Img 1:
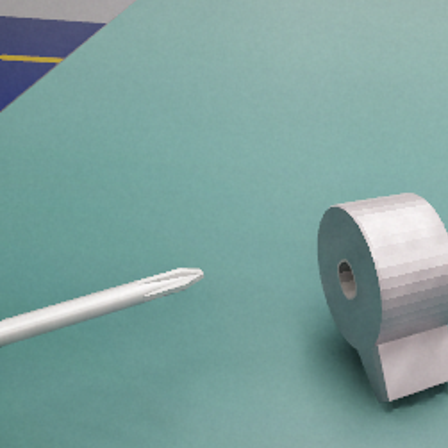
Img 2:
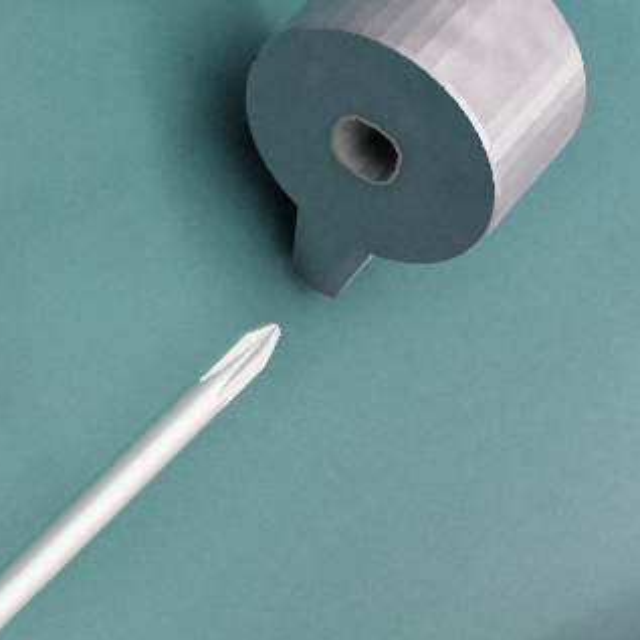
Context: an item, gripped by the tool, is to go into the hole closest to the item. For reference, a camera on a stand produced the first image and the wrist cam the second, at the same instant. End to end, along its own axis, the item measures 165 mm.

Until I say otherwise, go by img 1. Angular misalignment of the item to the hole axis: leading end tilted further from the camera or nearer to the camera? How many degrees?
Nearer, 4°
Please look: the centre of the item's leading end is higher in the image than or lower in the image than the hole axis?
Higher
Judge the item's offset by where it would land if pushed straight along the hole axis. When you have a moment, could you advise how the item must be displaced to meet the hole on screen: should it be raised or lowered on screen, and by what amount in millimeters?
Lowered, 7.4 mm
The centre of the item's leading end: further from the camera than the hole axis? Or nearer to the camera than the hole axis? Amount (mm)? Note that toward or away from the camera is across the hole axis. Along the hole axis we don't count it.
Nearer, 6.3 mm
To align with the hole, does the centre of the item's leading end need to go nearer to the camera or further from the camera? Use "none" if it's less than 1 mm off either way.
Further
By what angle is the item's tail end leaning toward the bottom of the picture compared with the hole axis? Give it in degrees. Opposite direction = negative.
6
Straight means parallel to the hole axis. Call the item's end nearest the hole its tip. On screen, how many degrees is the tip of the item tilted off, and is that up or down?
6°, up
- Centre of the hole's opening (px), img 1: (346, 279)
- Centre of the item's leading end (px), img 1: (202, 273)
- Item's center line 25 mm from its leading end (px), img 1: (53, 318)
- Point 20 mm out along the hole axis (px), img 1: (257, 300)
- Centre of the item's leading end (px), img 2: (275, 327)
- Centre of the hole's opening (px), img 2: (365, 150)
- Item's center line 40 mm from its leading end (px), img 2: (13, 586)
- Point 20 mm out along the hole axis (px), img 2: (263, 261)
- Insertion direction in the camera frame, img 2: [0.65, -0.69, 0.34]
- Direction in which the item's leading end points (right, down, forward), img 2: [0.70, -0.68, 0.23]
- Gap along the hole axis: 30.4 mm
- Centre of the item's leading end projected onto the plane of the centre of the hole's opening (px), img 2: (435, 149)
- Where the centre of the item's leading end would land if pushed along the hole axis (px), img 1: (350, 244)
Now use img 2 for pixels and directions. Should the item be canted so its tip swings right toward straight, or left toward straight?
Left
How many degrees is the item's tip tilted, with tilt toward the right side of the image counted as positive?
3°
